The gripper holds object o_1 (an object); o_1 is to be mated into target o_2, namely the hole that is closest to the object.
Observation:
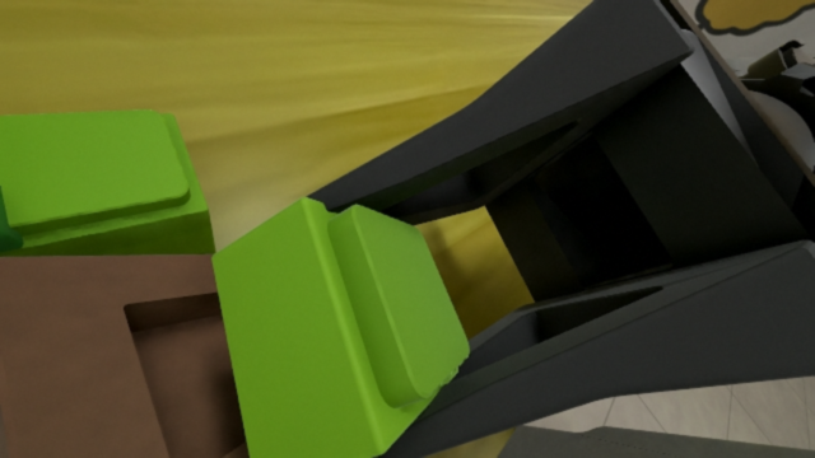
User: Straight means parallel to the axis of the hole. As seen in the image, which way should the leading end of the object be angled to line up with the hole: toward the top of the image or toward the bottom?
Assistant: bottom

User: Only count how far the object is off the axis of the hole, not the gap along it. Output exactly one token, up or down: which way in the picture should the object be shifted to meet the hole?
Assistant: up

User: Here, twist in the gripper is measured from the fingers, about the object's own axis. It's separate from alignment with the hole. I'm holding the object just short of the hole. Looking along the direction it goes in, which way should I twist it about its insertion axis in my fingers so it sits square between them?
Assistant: Counterclockwise

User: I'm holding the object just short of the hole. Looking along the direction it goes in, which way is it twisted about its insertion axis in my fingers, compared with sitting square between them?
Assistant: Clockwise

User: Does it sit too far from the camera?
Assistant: No.

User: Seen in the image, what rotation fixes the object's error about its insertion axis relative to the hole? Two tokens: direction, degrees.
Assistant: anticlockwise 5

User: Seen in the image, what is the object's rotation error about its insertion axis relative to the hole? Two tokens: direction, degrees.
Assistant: clockwise 5
